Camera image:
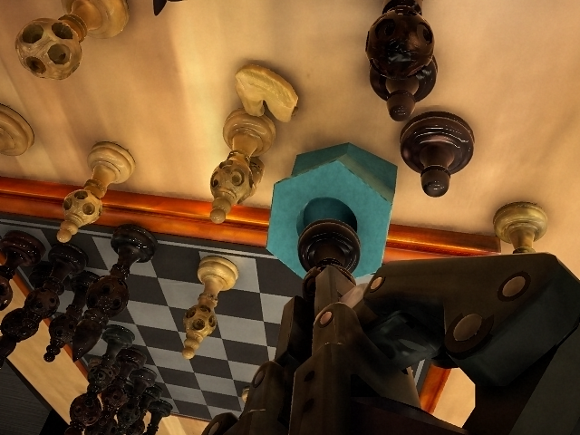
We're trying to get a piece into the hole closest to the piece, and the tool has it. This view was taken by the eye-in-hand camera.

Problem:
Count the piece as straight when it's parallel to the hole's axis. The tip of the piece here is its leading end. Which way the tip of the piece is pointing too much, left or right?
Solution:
It points too much to the left.

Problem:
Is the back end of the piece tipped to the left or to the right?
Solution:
right

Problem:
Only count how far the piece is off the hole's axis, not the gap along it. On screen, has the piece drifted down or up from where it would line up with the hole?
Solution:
Down

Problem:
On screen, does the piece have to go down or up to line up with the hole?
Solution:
Up

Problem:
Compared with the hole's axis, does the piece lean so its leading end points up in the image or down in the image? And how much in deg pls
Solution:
8.3° up

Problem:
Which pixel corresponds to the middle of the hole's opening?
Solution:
(326, 227)

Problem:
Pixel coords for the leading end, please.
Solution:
(328, 247)

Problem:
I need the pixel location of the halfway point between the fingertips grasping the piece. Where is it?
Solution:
(327, 302)

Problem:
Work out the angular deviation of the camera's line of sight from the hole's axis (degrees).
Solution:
15.5

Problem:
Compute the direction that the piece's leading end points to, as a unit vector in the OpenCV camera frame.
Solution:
[0.07, -0.34, 0.94]

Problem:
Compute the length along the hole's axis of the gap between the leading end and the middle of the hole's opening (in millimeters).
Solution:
15

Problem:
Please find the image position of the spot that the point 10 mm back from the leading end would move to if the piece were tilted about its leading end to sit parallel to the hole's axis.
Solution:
(325, 252)

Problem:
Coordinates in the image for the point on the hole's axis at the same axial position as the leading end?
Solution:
(320, 234)

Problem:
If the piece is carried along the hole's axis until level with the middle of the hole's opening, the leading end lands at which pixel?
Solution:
(333, 239)

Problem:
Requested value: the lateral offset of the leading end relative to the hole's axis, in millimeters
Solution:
7
